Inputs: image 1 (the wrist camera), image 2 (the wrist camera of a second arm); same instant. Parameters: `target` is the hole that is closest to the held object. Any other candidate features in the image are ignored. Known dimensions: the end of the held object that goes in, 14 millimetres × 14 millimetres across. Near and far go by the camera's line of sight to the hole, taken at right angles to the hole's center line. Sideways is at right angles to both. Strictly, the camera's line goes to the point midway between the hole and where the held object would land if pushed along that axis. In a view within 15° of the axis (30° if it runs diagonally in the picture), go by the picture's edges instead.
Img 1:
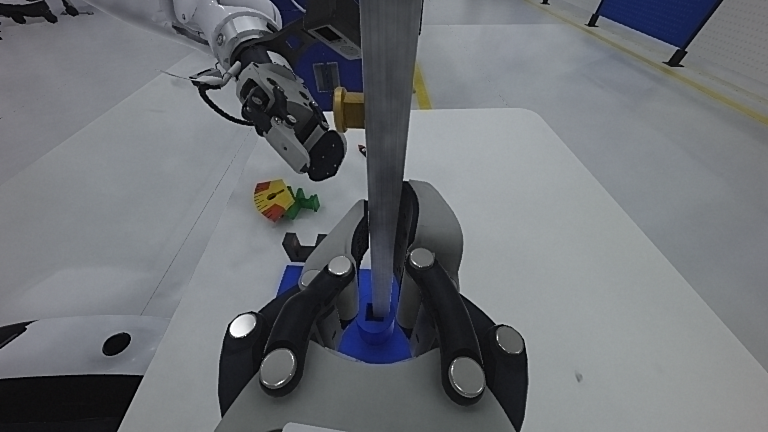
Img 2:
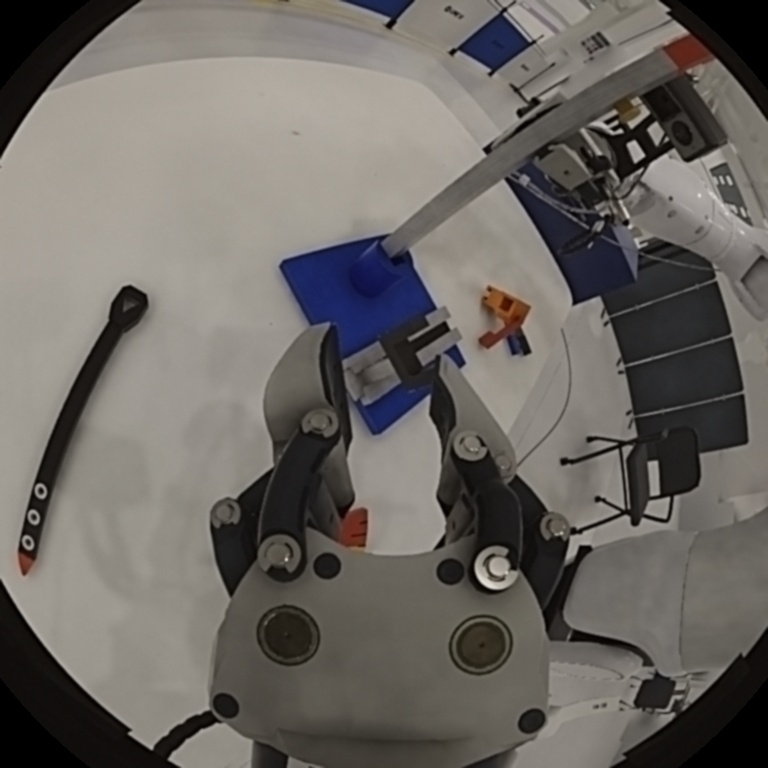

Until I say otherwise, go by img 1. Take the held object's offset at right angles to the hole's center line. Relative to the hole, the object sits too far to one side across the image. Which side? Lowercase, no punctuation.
right

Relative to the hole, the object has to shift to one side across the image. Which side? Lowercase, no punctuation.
left

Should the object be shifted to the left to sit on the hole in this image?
Yes

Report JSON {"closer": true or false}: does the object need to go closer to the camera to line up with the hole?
{"closer": true}

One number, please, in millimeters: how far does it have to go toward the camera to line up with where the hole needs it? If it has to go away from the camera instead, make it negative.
+2.1 mm

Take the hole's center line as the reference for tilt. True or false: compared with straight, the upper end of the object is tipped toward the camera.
True

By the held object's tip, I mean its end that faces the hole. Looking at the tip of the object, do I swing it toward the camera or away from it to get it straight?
Toward

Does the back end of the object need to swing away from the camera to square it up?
Yes
